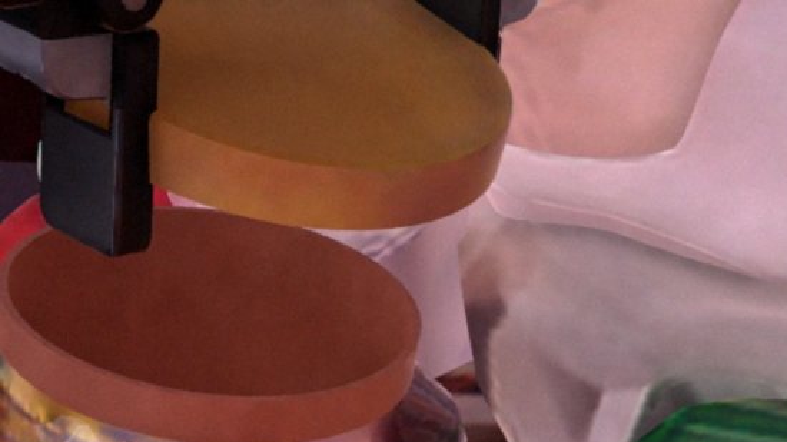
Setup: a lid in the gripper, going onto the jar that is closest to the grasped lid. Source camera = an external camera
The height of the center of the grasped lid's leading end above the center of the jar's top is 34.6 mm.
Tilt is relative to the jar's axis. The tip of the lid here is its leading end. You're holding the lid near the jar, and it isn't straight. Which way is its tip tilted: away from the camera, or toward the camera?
away
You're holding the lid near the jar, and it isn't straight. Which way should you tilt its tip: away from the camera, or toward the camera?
toward
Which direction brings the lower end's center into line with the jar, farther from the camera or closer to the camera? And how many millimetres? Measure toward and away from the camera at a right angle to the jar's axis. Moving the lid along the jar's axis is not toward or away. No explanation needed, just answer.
closer, 6.4 mm
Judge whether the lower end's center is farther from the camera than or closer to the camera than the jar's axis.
farther
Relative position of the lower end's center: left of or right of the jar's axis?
right
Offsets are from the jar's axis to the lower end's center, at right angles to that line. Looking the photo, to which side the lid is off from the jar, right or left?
Right
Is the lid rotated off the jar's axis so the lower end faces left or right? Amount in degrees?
left, 4°
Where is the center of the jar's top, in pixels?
(213, 296)
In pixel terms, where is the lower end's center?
(277, 106)
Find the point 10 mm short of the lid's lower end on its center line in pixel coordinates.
(289, 55)
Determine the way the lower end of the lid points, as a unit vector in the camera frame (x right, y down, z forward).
[-0.26, 0.82, 0.51]
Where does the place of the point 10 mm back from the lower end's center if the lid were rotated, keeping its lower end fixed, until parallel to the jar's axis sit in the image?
(285, 52)
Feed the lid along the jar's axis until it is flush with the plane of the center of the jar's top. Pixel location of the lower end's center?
(252, 285)
